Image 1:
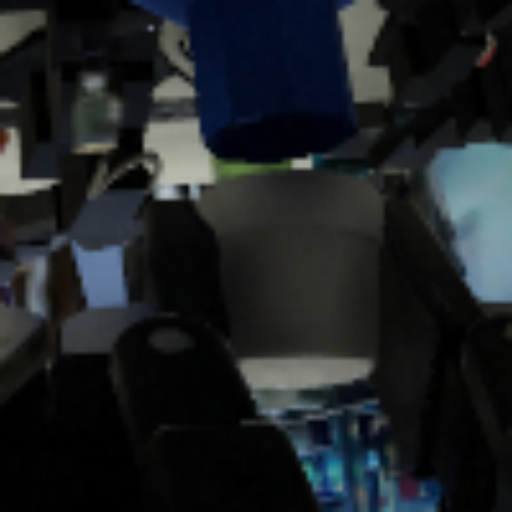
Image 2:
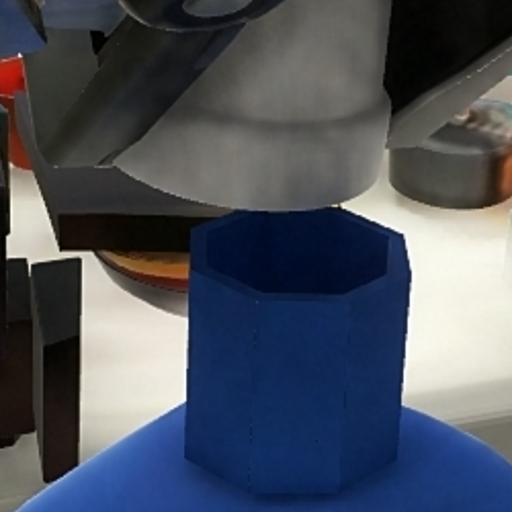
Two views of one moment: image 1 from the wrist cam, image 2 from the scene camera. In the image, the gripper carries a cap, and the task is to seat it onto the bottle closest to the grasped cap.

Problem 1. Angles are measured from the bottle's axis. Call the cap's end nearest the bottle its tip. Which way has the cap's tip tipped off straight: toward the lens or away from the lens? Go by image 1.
Away from the lens, by 3°.
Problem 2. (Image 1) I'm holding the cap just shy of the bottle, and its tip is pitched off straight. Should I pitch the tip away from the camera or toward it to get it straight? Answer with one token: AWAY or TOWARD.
TOWARD
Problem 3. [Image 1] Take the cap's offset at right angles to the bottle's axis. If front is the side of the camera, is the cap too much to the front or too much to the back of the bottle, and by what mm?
Too much to the back, 10.2 mm.
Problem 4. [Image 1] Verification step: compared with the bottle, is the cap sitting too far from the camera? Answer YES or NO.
YES
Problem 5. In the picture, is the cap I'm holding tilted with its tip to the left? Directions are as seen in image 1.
No
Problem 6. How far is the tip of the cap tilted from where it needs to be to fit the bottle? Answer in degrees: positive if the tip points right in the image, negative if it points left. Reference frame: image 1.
+4°
